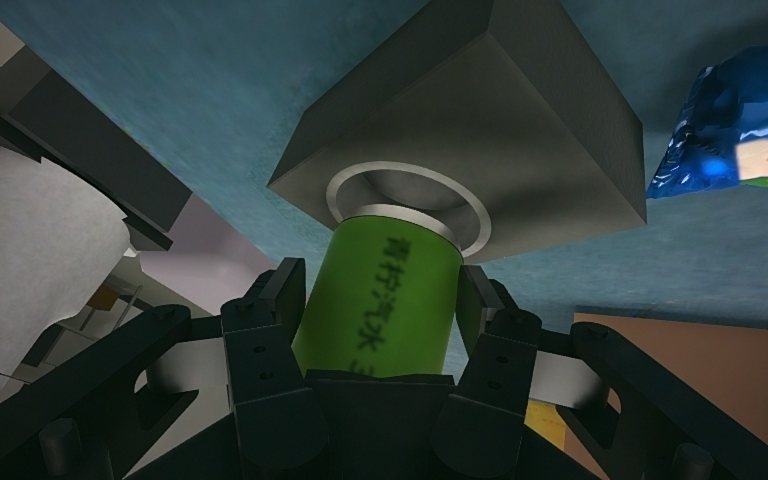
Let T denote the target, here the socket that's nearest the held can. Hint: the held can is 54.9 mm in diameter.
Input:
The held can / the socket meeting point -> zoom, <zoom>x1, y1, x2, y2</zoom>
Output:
<zoom>200, 80, 550, 430</zoom>
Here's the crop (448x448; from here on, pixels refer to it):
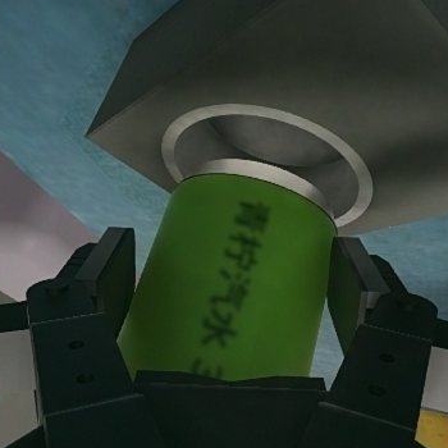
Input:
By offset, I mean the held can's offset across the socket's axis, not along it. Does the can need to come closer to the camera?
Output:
Yes.
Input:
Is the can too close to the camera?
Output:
No.
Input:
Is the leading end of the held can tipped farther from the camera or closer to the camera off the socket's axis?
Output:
Closer
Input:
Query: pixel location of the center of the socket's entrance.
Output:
(263, 177)
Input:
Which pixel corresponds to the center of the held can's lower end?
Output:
(259, 200)
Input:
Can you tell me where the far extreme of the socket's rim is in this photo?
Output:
(251, 220)
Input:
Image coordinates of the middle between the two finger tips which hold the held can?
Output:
(232, 267)
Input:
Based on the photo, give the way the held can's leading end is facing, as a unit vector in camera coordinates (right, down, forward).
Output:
[0.27, -0.86, 0.43]
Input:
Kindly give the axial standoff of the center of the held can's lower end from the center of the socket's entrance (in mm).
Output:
2.4 mm
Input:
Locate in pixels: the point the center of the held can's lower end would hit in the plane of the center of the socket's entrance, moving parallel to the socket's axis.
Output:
(260, 194)
